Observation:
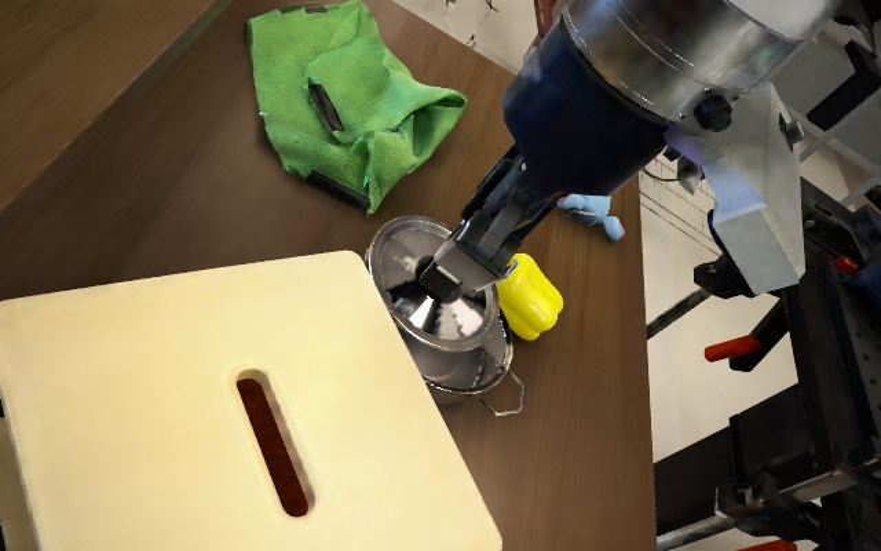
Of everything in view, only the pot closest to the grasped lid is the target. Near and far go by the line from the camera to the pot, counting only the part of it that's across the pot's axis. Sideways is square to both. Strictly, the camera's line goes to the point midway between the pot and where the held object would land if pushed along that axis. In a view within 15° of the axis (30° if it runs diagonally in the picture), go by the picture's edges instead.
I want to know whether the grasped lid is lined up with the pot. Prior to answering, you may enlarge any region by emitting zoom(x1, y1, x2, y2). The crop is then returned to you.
zoom(220, 40, 590, 410)
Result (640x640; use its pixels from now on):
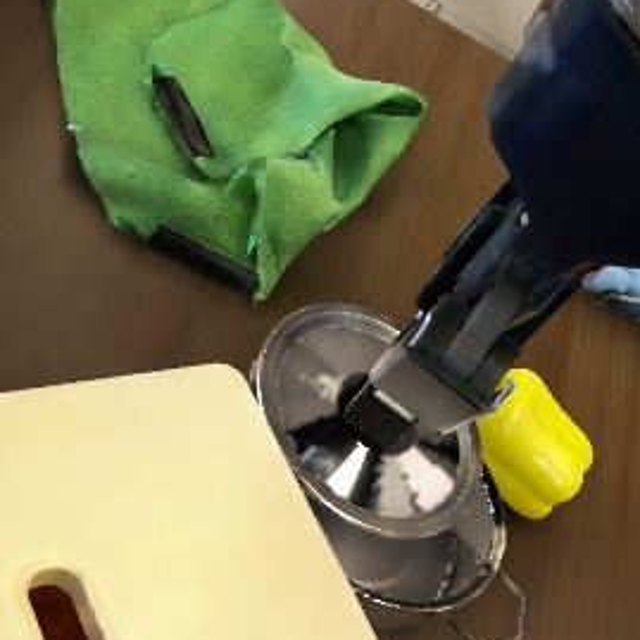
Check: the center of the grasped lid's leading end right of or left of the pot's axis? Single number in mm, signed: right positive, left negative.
-23.7
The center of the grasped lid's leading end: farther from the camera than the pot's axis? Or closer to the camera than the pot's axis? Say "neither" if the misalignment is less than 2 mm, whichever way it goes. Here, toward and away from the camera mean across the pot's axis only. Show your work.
Bottom at (371, 418), pot at (394, 489)
Gap along the axis ≈ 15.0 mm
Pushed straight on, it lands at (353, 440)
Its miss has a component of 9.5 px farther from the camera
Scale that way ≈ 1.92 px/mm
Offset = 9.5 / 1.92 = 4.9 mm
Final answer: Farther
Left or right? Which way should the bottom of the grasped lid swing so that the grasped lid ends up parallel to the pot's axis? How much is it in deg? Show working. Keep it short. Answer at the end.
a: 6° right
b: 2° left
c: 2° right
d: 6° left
Bottom at (371, 418)
10 mm back along its center line: (386, 405)
If it were straight, that would be at (384, 404)
The difference has a component of 2.9 px right
At about 2.74 px/mm, that's 2.9 / 2.74 = 1.1 mm
Its top leans asin(1.1 / 10) = 6° that way, so its bottom points left
Final answer: a
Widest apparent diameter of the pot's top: 267 px
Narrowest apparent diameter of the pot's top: 194 px
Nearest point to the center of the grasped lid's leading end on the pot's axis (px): (413, 468)
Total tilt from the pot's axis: 6°
